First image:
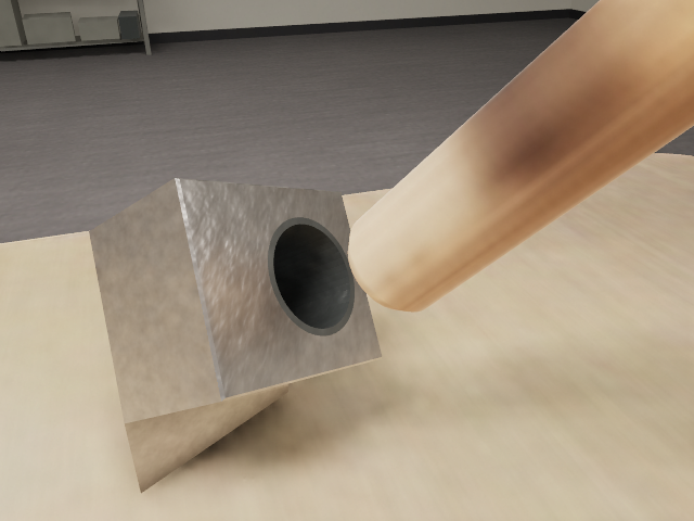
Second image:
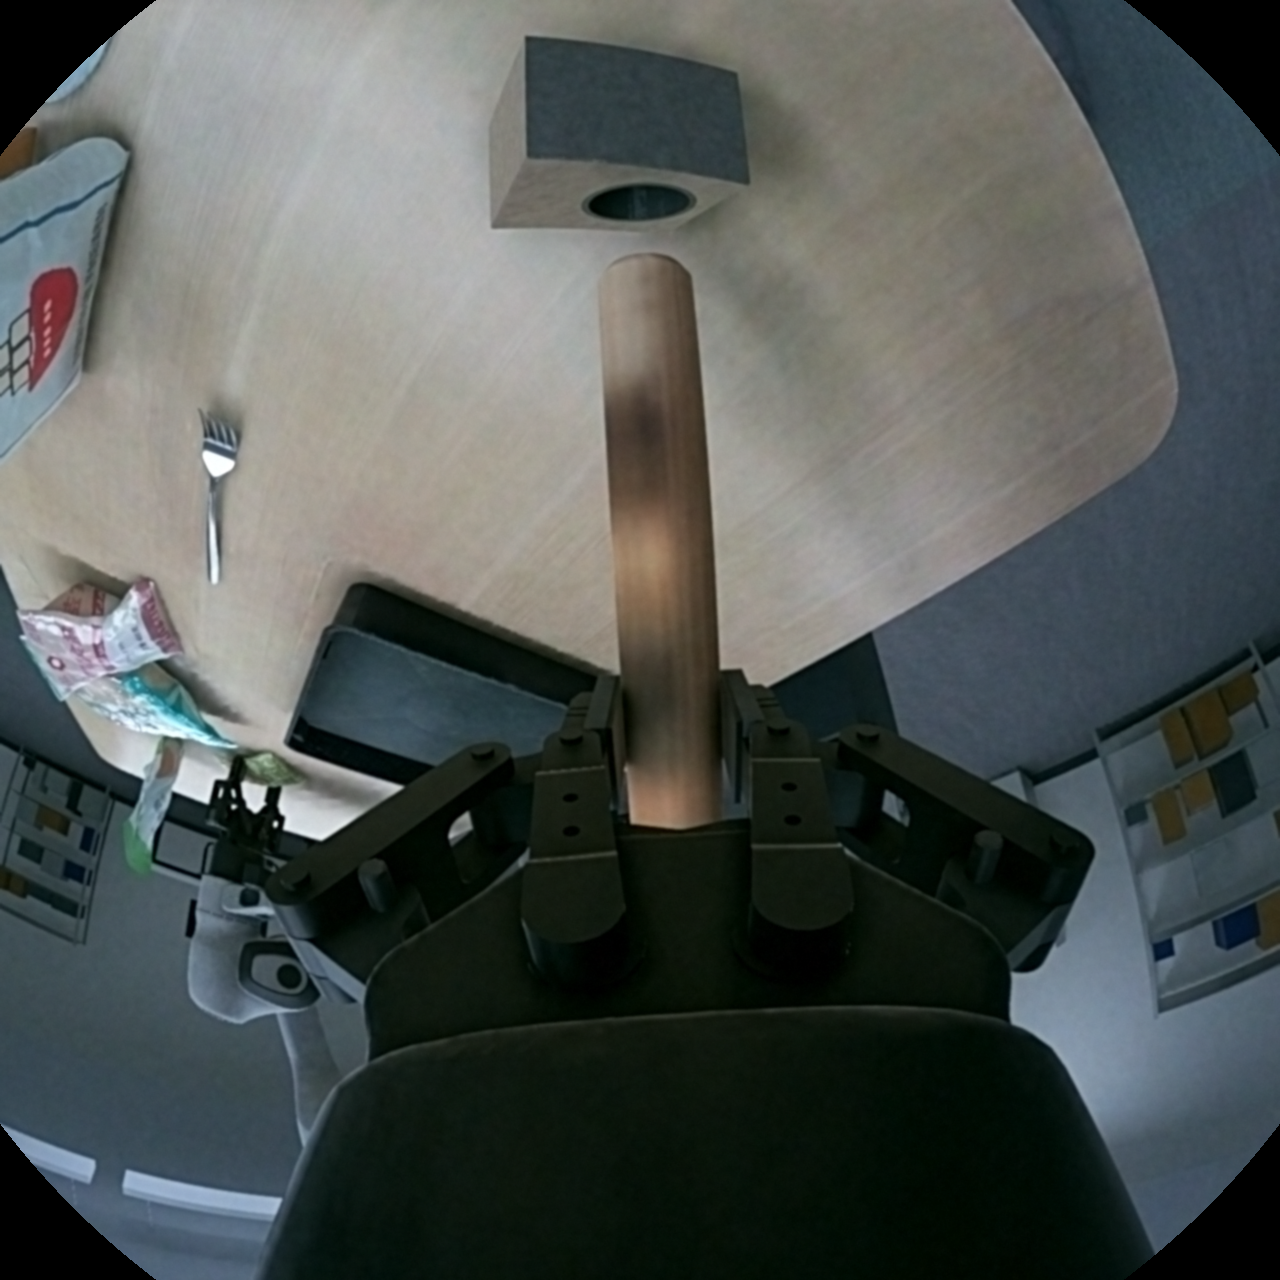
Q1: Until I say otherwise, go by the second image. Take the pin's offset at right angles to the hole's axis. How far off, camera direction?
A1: 5.0 mm too far from the camera.
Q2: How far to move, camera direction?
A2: 5.0 mm toward the camera.
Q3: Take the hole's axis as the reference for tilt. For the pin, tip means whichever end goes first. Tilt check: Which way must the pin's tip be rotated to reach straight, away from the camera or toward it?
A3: The tip must be rotated 16° toward the camera.
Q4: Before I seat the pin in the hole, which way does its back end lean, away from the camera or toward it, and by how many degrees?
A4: Toward the camera, by 16 degrees.
